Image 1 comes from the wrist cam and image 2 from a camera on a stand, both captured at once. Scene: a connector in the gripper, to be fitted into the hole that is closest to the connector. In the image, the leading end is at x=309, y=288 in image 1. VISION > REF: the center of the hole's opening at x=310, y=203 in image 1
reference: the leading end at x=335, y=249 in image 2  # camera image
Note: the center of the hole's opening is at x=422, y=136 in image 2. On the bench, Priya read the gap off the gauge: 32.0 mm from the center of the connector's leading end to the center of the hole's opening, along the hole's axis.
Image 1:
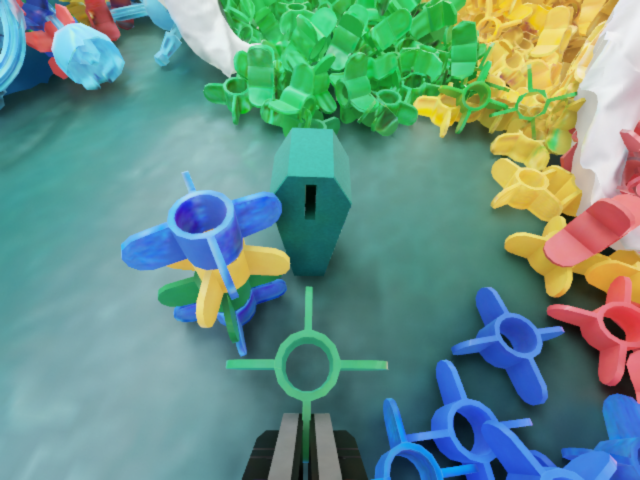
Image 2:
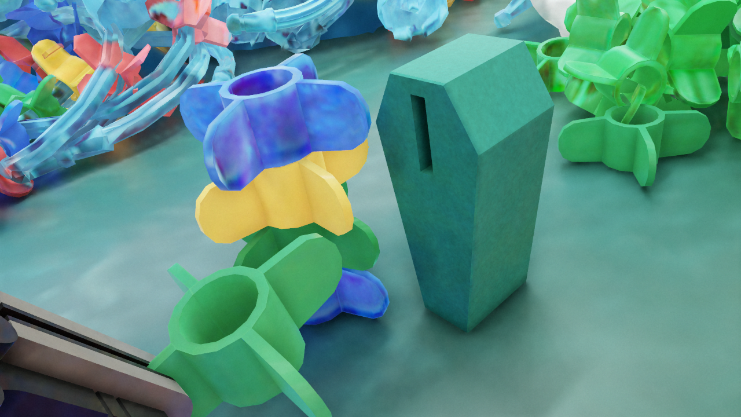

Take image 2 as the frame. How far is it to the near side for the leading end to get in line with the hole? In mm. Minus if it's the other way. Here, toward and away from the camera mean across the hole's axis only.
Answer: 8.2
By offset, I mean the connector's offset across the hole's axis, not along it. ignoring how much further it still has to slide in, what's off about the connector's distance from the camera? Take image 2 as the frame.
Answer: it's too far
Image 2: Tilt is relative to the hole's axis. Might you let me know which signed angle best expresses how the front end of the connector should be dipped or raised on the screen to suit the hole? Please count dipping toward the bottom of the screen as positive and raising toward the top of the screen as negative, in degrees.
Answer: +8°
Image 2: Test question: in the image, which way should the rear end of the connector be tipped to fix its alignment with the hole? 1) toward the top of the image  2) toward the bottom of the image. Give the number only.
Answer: 1
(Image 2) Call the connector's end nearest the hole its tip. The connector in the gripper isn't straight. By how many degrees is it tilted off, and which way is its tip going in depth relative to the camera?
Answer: 6°, tip toward the camera
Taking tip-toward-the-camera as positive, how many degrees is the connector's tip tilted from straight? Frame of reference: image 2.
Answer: 6 degrees
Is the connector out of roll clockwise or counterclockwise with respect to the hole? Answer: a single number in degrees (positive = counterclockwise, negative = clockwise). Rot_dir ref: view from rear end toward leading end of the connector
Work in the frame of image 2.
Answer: 0
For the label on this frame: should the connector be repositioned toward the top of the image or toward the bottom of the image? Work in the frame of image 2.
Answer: Top
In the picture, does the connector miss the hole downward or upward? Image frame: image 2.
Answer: It misses downward in the picture.
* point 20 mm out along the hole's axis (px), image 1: x=308, y=242
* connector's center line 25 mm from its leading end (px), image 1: x=307, y=355
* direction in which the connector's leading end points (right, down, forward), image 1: [0.00, -0.91, 0.42]
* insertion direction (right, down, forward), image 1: [0.01, -0.82, 0.58]
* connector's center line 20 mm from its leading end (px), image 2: x=269, y=308
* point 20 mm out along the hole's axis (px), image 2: x=362, y=172
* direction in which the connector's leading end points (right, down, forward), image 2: [0.69, -0.61, 0.39]
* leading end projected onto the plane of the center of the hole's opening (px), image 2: x=430, y=185
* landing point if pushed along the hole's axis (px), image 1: x=311, y=224
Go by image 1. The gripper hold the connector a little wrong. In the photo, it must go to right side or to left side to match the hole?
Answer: Left side
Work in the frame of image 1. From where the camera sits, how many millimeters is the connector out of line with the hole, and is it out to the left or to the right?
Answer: 0.7 mm, to the right
